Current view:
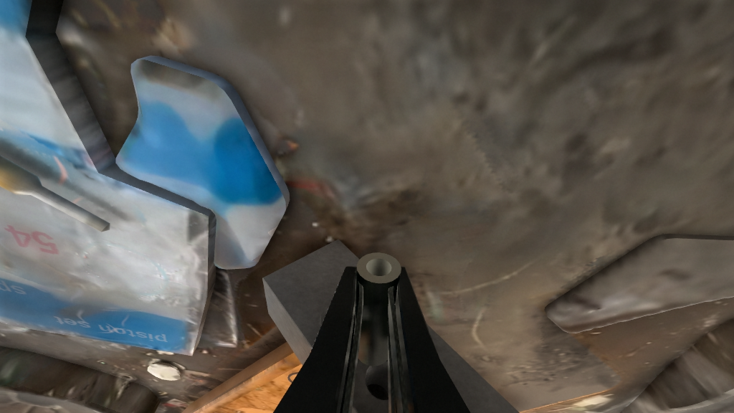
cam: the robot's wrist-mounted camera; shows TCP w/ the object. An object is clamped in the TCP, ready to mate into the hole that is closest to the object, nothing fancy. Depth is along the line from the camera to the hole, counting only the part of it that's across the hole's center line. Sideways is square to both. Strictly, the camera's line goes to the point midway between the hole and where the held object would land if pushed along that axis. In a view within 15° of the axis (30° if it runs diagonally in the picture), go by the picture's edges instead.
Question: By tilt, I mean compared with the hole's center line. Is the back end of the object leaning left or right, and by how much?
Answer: Left, 7°
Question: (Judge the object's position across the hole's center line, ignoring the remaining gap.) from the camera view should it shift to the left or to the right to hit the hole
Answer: to the right
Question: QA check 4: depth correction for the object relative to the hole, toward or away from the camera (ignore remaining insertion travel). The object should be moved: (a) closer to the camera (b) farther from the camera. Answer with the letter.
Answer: a
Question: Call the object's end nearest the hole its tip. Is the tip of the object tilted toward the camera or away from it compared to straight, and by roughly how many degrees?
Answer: Toward the camera, 5°
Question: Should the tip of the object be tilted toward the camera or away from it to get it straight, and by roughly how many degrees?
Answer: Away from the camera, 5°
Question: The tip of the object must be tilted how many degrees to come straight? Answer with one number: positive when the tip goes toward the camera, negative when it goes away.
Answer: -5°
